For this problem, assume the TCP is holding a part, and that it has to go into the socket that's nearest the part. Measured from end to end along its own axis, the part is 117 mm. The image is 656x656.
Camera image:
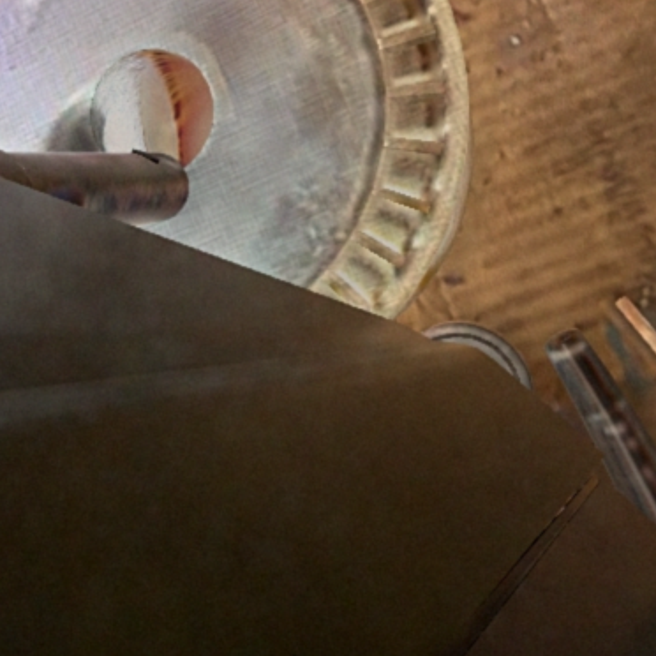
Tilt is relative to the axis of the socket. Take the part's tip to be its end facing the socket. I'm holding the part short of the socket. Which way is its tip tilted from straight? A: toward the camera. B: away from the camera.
B

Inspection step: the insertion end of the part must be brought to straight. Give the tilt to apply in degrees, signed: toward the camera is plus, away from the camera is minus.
2°

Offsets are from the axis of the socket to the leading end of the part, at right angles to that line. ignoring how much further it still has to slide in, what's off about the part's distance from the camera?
it's too close

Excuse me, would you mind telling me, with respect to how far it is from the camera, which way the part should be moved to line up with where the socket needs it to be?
Farther from the camera
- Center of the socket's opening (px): [150, 113]
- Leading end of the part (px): [157, 187]
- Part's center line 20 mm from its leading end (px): [120, 190]
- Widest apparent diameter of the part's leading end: 69 px
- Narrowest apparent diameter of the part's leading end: 65 px
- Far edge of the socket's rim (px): [92, 98]
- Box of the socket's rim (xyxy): [90, 48, 214, 179]
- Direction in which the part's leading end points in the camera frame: [0.28, 0.01, 0.96]
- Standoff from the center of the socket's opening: 2.9 mm
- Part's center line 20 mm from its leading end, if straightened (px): [119, 181]
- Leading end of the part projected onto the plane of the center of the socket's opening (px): [162, 187]
